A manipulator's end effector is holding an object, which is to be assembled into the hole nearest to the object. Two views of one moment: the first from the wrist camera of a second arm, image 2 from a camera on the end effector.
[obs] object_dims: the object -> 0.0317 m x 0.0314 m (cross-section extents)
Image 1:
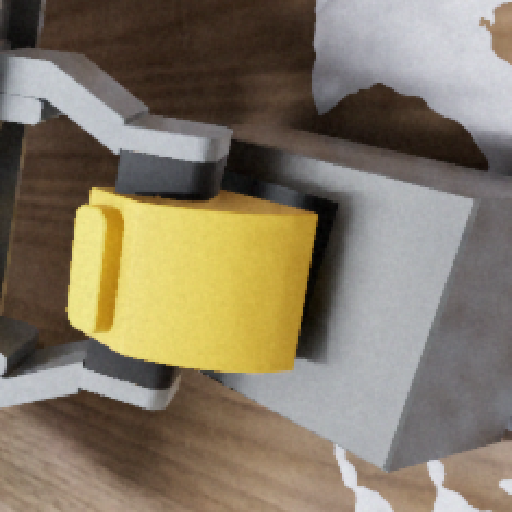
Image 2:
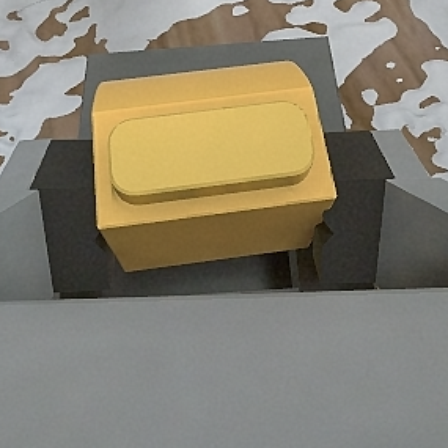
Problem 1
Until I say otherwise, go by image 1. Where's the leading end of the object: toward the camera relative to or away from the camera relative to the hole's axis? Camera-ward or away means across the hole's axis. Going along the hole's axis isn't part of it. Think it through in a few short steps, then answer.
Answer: Image 1: leading end at (246, 272), hole at (244, 256)
Image 2: leading end at (206, 172), hole at (198, 205)
Let g be the gap along the axis, d the offset away from image 1's camera, and s the offset downward in image 1
s ≈ 3.4 mm
In image 1 it looks -0.2 mm out along the axis: 0.59 g + 0.81 d - 0.01 s = -0.2
In image 2 it looks 5.3 mm out along the axis: 0.47 g - 0.85 d + 0.21 s = 5.3
Solving: g = 4.1 mm, d = -3.2 mm
Answer: toward
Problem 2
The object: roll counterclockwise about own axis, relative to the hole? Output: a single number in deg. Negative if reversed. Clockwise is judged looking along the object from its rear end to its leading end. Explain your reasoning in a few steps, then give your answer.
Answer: Across its leading end, its midline runs from (236, 343) to (257, 197)
Matched to the hole, that would run from (231, 341) to (262, 199)
So it's rolled about 5° counterclockwise
Answer: 5
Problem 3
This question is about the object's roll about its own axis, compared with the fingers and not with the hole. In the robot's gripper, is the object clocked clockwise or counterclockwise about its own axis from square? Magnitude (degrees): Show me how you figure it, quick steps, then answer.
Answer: Across its leading end, its midline runs from (236, 343) to (257, 197)
Square in the fingers, that would run from (230, 340) to (263, 199)
So it's rolled about 6° counterclockwise
Answer: 6 deg counterclockwise
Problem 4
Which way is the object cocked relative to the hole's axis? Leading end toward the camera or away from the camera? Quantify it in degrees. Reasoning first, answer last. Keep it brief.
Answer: If it were straight, the object would be seen about 36° from end-on
It's seen about 48° from end-on
Its rear end leans 48 - 36 = 12° away from the camera, so its leading end points toward the camera
Answer: 12 deg toward
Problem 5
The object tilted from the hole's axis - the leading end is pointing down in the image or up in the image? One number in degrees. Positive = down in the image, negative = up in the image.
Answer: 1
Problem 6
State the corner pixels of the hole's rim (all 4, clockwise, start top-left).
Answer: (199, 162), (339, 203), (293, 359), (165, 299)
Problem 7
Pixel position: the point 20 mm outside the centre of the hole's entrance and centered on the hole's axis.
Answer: (179, 260)
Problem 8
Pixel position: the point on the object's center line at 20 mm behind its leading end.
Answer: (164, 276)
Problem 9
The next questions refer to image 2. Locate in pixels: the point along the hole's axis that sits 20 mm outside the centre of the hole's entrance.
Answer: (186, 145)
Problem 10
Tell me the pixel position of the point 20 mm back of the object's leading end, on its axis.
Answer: (204, 129)
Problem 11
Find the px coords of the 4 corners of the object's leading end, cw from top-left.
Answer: (113, 105), (277, 85), (308, 247), (124, 272)
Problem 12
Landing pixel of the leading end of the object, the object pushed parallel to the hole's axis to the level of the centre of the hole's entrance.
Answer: (207, 183)
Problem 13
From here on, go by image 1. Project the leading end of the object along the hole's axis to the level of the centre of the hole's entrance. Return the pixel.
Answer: (259, 271)
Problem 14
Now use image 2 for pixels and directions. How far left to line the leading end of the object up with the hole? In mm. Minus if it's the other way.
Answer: 2.5
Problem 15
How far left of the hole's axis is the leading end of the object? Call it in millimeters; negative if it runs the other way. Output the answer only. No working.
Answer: -2.5
